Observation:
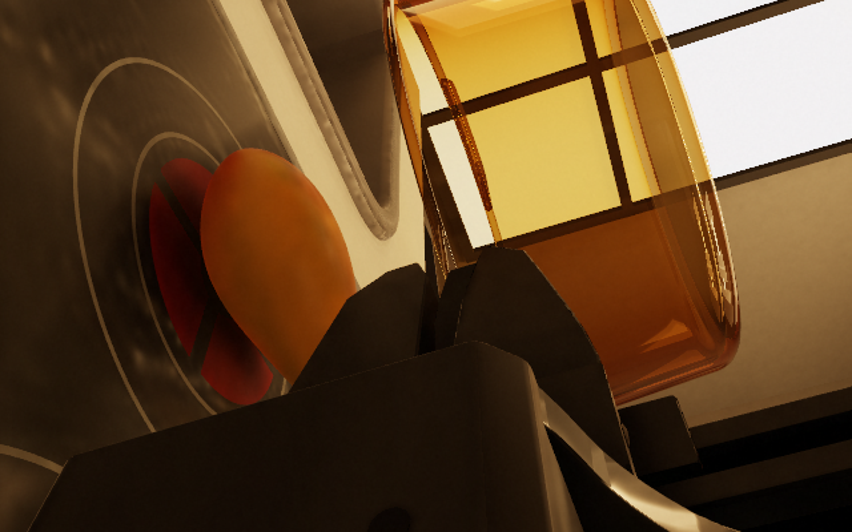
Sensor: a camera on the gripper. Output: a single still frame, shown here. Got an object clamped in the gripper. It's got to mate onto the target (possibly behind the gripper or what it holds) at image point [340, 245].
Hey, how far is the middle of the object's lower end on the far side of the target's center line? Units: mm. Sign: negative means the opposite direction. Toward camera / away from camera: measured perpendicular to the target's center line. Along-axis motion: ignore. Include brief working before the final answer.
Leading end at x=465, y=217, target at x=340, y=245
Gap along the axis ≈ 24.9 mm
Pushed straight on, it lands at x=340, y=254
Its miss has a component of 2.3 px nearer to the camera
Scale that way ≈ 1.38 px/mm
Offset = 2.3 / 1.38 = 1.7 mm
Answer: -1.7
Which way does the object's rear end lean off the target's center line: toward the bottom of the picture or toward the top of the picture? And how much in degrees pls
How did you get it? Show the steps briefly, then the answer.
Leading end at x=465, y=217
30 mm back along its center line: x=623, y=167
If it were straight, that would be at x=624, y=170
The difference has a component of 2.8 px toward the top of the picture
At about 5.57 px/mm, that's 2.8 / 5.57 = 0.5 mm
Its rear end leans asin(0.5 / 30) = 1° that way, so its leading end points toward the bottom of the picture
Answer: up, 1 degree
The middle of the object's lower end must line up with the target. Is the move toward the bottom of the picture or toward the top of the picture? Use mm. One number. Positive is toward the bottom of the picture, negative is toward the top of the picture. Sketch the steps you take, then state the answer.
Leading end at x=465, y=217, target at x=340, y=245
Gap along the axis ≈ 24.9 mm
Pushed straight on, it lands at x=340, y=254
Its miss has a component of 8.9 px toward the bottom of the picture
Scale that way ≈ 5.22 px/mm
Offset = 8.9 / 5.22 = 1.7 mm
Answer: -1.7
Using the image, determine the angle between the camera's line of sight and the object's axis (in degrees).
83 degrees
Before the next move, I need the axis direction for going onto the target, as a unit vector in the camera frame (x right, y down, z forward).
[-0.95, 0.27, 0.17]
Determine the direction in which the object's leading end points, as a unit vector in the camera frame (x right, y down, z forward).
[-0.94, 0.29, 0.18]
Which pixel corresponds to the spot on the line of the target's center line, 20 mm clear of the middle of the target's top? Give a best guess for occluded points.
x=438, y=216
